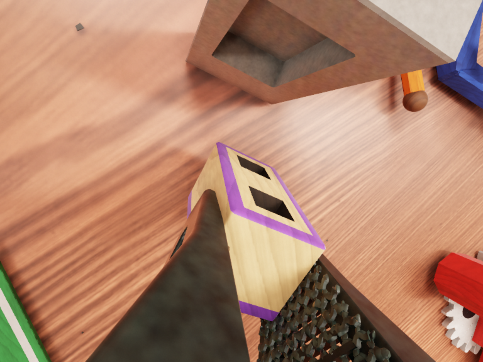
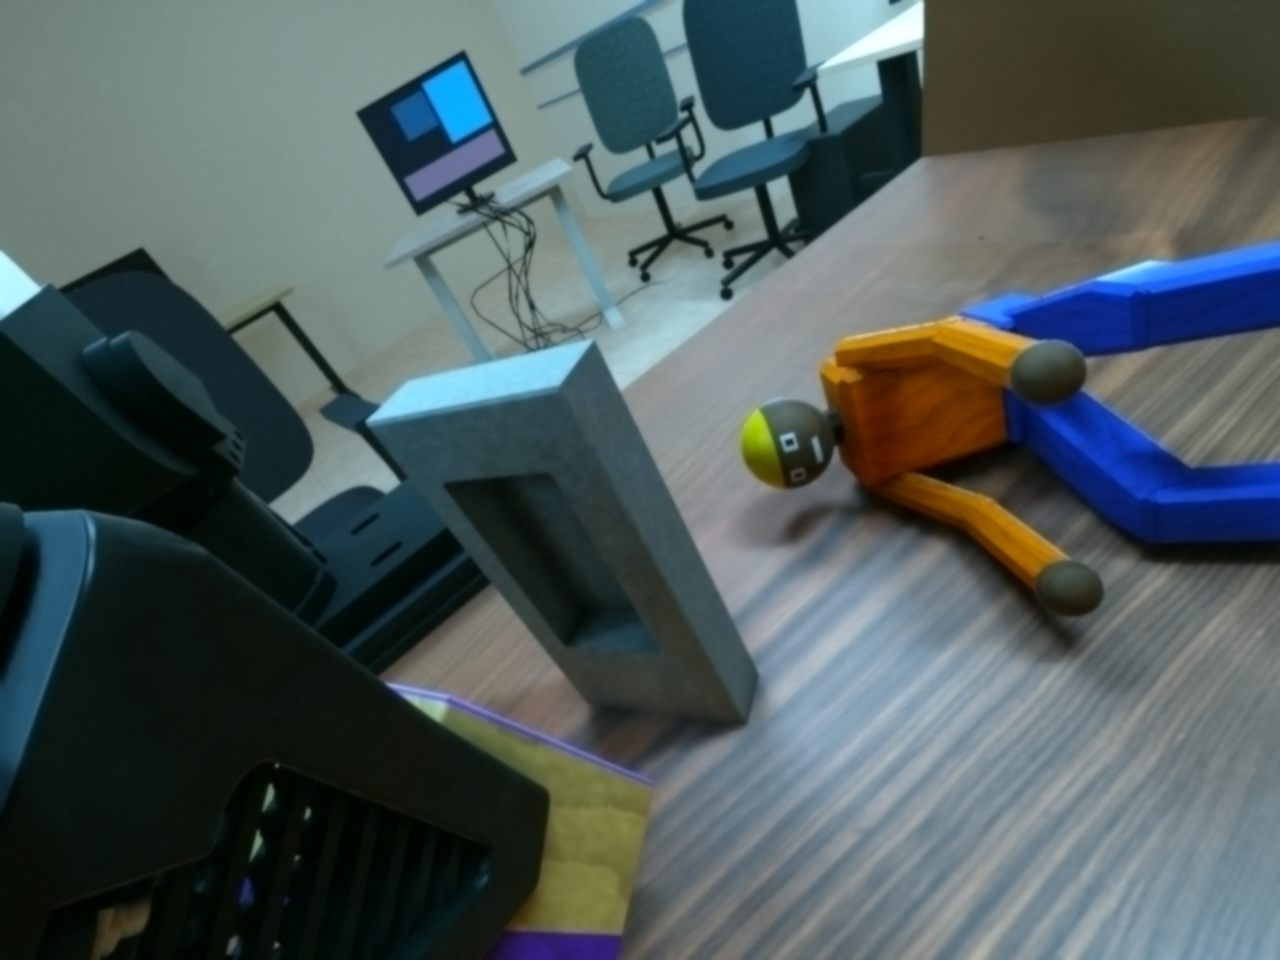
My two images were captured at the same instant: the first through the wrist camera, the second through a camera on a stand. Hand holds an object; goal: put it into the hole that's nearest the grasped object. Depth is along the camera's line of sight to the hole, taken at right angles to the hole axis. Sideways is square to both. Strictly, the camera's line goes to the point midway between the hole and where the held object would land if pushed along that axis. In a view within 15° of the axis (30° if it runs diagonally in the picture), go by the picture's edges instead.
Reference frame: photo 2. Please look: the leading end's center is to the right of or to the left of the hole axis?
right
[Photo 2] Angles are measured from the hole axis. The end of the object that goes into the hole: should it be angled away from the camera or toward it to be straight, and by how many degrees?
Away from the camera, 13°
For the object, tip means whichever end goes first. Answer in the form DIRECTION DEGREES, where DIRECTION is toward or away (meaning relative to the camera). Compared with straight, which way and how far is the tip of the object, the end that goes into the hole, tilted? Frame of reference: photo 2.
toward 13
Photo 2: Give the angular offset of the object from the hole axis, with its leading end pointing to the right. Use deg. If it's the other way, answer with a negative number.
-9
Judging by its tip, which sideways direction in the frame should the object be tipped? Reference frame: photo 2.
Right
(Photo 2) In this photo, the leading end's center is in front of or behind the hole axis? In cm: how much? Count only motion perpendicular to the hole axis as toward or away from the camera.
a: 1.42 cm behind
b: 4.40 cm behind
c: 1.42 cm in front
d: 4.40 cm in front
c
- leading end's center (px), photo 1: (260, 182)
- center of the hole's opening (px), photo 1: (266, 55)
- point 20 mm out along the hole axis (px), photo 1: (245, 107)
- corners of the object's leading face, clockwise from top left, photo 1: (217, 140), (275, 168), (329, 248), (232, 209)
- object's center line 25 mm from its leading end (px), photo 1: (229, 235)
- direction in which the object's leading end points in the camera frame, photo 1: [0.47, -0.83, -0.30]
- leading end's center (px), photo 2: (509, 732)
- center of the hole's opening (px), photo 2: (558, 573)
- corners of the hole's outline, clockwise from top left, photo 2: (440, 482), (549, 471), (663, 654), (564, 646)
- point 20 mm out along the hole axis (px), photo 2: (521, 640)
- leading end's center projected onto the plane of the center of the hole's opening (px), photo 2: (597, 558)
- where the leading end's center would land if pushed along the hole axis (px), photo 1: (307, 71)
